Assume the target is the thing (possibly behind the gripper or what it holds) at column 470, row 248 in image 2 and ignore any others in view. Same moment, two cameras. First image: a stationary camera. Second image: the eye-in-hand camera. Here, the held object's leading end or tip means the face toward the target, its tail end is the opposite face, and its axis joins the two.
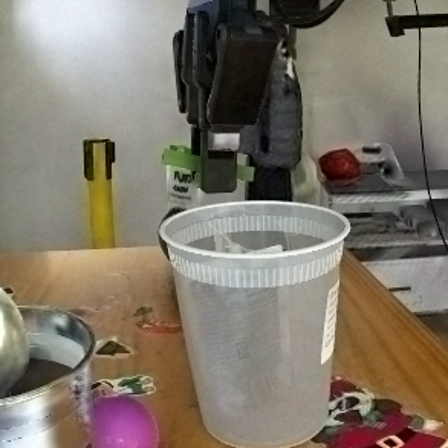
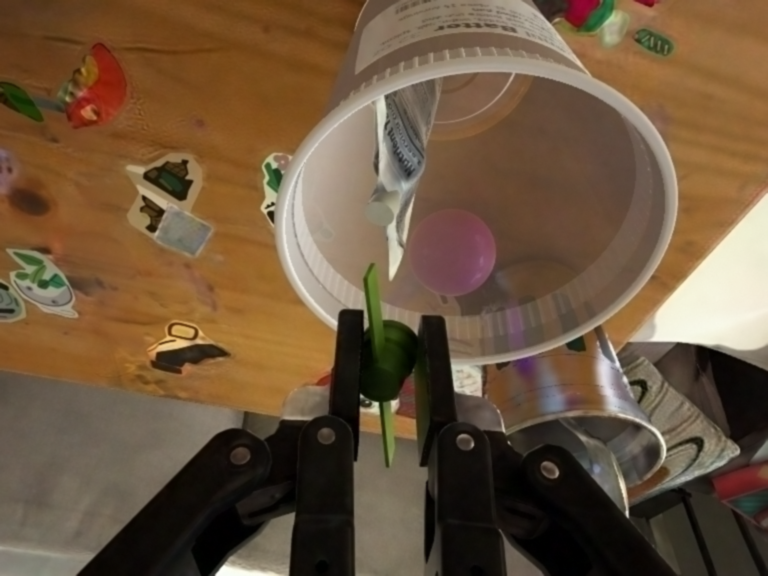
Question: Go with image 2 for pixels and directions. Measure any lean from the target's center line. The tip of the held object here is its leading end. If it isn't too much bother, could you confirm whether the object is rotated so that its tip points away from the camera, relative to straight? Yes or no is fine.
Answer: Yes

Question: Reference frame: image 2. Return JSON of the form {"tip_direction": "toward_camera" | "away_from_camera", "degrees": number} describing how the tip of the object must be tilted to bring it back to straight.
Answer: {"tip_direction": "toward_camera", "degrees": 17}

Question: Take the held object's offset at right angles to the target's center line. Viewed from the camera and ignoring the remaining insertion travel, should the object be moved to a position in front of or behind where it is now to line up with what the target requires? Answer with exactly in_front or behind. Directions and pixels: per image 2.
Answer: in_front

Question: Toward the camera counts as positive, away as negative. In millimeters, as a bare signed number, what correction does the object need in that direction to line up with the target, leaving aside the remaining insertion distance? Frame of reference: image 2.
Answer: 19

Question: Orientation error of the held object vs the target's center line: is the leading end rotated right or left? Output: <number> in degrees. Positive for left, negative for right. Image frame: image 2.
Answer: -9

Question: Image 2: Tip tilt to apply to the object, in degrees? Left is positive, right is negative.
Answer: +9°
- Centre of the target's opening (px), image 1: (254, 223)
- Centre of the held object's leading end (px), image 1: (206, 188)
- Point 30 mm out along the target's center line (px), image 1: (253, 175)
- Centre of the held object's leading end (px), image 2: (390, 344)
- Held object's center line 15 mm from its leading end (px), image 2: (381, 374)
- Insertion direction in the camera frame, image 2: [0.02, -0.71, 0.70]
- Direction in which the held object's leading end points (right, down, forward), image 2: [0.19, -0.48, 0.85]
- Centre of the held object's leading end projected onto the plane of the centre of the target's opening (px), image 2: (391, 297)
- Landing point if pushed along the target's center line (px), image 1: (208, 219)
